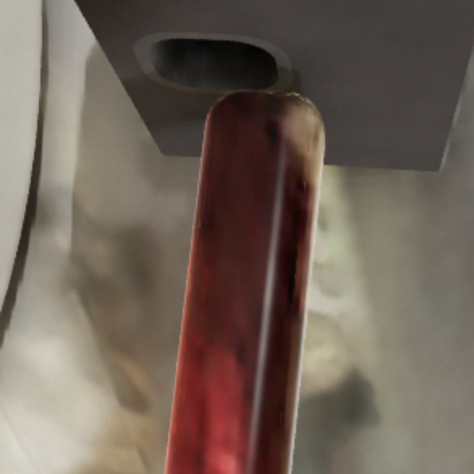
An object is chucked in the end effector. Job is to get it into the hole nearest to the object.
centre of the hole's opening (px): (214, 66)
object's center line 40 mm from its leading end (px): (237, 404)
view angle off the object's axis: 69 deg
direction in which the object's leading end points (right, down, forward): [0.10, -0.99, 0.09]
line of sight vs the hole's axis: 66 deg
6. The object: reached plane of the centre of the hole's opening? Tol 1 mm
no
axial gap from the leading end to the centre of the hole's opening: 3 mm
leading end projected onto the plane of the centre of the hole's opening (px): (271, 78)
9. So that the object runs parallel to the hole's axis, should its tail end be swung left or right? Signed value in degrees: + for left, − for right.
0
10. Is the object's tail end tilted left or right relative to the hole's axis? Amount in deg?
0 deg
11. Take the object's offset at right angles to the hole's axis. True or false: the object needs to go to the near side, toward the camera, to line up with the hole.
True
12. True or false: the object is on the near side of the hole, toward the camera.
False
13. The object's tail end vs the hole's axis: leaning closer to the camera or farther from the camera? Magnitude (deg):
farther, 1 deg
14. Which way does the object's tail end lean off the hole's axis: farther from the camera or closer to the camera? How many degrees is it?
farther, 1 deg
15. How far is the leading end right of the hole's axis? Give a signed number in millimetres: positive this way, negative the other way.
8
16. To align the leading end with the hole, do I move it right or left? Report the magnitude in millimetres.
left, 8 mm
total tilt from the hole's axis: 1 deg
